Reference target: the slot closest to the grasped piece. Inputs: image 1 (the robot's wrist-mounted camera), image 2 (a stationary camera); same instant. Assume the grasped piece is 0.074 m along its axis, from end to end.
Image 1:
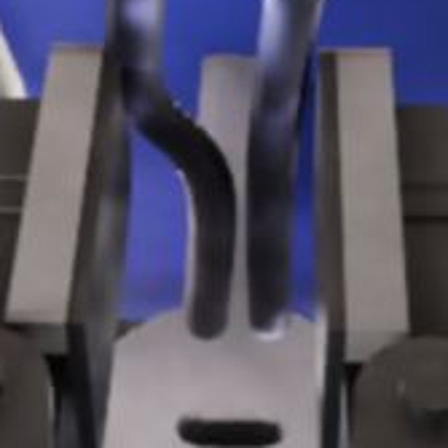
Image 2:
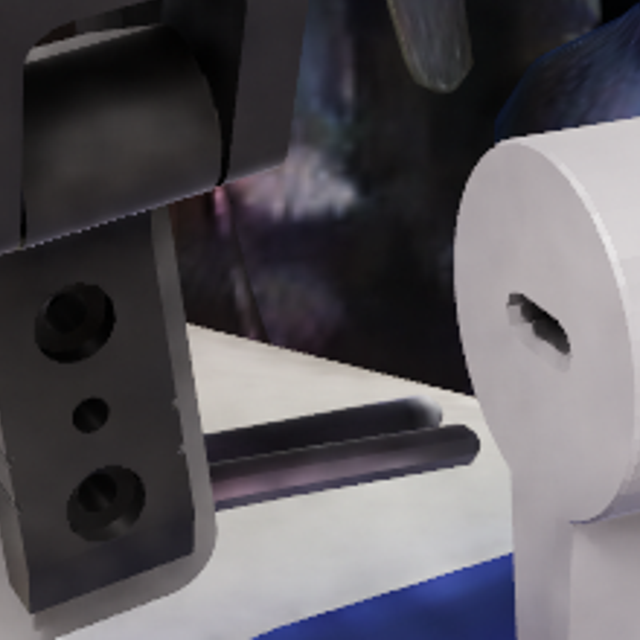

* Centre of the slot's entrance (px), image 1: (231, 428)
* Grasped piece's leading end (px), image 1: (237, 331)
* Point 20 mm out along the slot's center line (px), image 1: (236, 340)
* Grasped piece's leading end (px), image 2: (458, 426)
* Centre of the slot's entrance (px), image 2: (538, 331)
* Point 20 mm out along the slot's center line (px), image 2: (348, 369)
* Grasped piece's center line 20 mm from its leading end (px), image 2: (264, 460)
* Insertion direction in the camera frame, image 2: [0.91, -0.12, 0.40]
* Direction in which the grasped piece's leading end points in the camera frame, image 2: [0.91, -0.08, 0.41]
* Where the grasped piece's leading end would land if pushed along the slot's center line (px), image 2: (535, 409)
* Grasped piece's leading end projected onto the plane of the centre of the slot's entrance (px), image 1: (235, 368)

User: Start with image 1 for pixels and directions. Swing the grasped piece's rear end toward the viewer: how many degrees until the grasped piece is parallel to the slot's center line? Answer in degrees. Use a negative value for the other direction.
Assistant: -2

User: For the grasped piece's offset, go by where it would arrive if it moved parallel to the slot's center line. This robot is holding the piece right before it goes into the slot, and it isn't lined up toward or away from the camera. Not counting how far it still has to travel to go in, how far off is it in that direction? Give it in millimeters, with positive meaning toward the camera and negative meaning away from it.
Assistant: -8.4 mm

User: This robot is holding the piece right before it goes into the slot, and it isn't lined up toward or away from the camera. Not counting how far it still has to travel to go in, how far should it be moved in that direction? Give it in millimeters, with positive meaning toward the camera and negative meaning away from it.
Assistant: +8.4 mm
